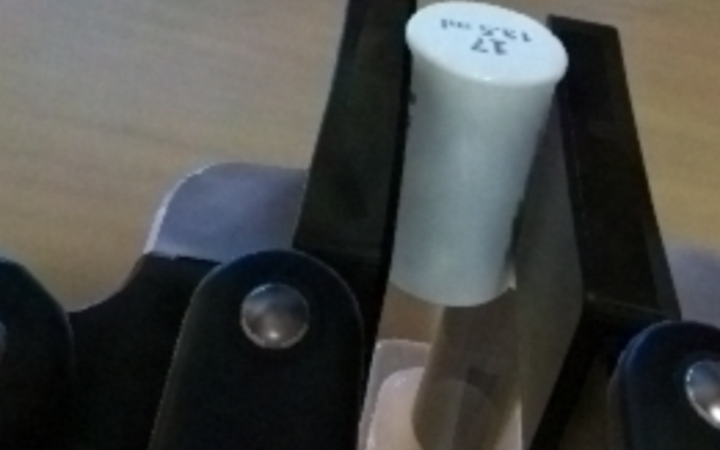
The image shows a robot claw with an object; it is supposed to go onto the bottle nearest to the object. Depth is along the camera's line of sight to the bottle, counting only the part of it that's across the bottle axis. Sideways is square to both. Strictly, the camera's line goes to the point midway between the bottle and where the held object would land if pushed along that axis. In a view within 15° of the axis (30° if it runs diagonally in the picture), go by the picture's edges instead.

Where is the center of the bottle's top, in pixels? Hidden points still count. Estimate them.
(493, 325)
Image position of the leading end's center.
(440, 249)
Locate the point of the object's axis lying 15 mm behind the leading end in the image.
(464, 138)
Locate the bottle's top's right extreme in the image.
(544, 347)
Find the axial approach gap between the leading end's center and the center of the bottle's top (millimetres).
18.0
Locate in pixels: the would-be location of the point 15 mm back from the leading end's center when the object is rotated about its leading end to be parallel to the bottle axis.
(465, 160)
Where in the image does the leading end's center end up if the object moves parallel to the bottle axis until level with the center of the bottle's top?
(414, 337)
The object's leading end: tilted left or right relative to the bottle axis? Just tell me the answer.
right
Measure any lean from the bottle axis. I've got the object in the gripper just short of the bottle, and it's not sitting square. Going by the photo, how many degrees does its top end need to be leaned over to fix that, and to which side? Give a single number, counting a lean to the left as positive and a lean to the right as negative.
-4°
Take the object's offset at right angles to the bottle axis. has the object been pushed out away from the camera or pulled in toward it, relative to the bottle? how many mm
pulled in toward the camera, 6.1 mm
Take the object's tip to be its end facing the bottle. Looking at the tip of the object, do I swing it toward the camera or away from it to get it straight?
Away
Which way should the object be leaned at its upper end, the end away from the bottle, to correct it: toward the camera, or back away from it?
Toward the camera
